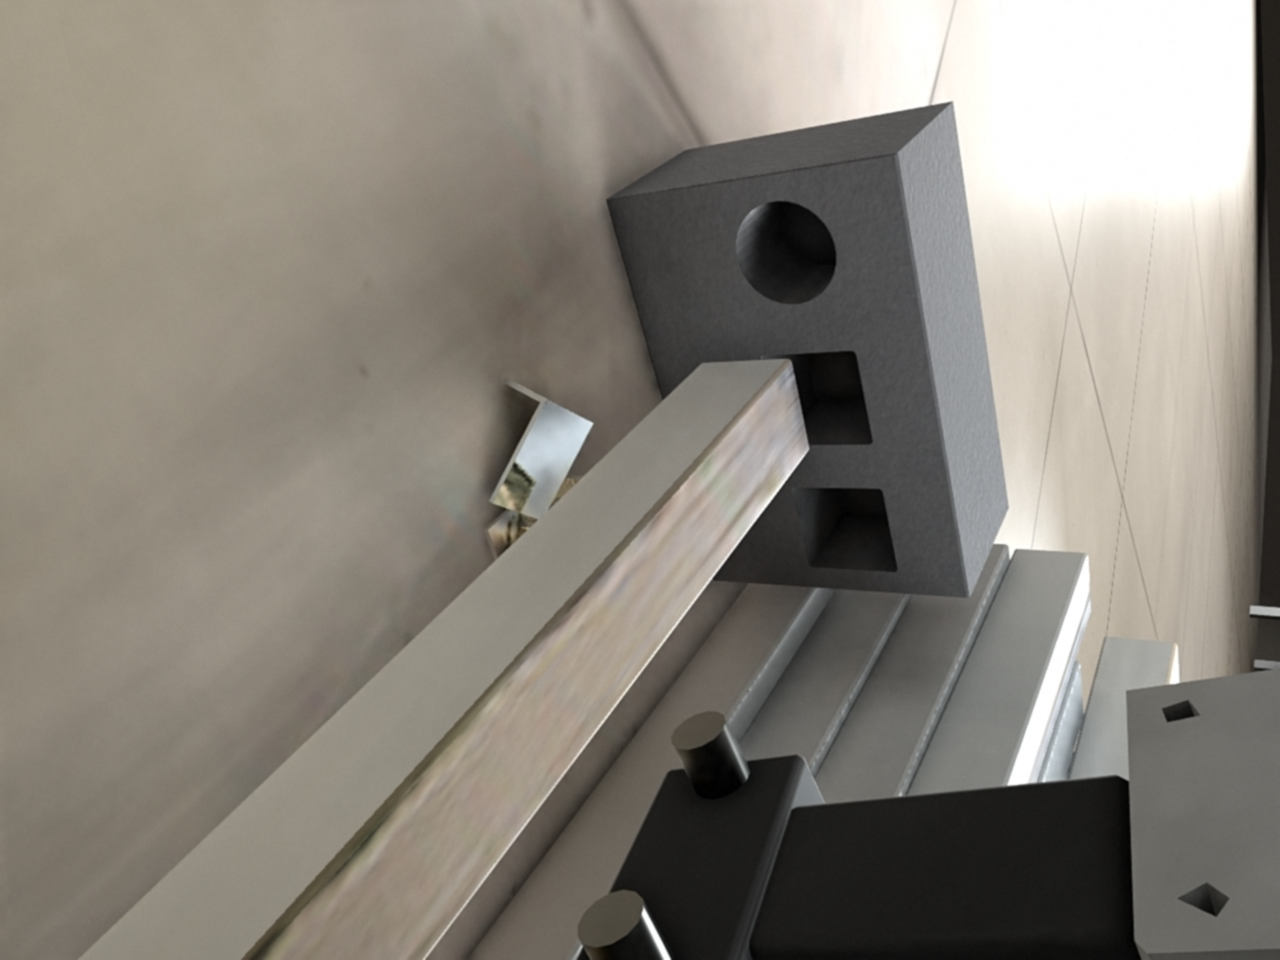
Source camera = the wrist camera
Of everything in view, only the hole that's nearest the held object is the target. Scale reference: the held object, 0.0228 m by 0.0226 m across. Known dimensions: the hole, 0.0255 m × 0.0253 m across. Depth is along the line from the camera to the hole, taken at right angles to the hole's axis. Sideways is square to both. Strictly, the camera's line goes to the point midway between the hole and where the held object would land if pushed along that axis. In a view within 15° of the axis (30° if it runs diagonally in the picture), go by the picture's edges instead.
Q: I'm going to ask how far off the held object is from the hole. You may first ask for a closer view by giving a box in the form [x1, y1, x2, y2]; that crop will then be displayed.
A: [550, 200, 990, 640]
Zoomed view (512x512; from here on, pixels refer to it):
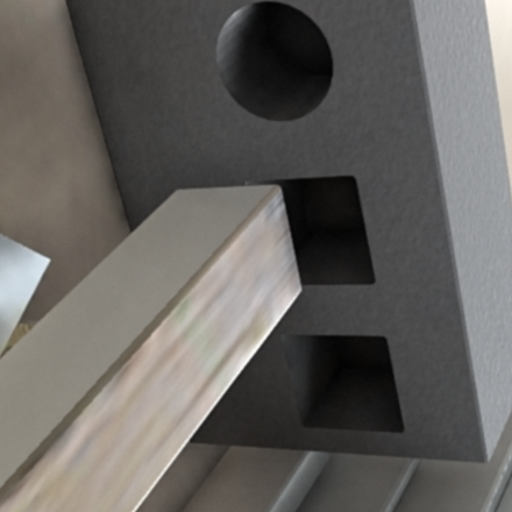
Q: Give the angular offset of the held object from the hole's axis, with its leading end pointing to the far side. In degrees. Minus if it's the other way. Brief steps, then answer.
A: If it were straight, the held object would be seen about 36° from end-on
It's seen about 35° from end-on
Its rear end leans 36 - 35 = 1° to the near side, so its leading end points to the far side
Answer: 1
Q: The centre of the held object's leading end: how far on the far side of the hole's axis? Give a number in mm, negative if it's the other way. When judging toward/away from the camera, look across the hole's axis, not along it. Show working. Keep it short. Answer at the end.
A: Leading end at (237, 241), hole at (310, 232)
Gap along the axis ≈ 28.1 mm
Pushed straight in, it lands at (290, 181)
Its miss has a component of 27.4 px to the near side
Scale that way ≈ 3.97 px/mm
Offset = 27.4 / 3.97 = 6.9 mm
Answer: -6.9
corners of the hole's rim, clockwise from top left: (244, 181), (355, 175), (376, 284), (268, 285)
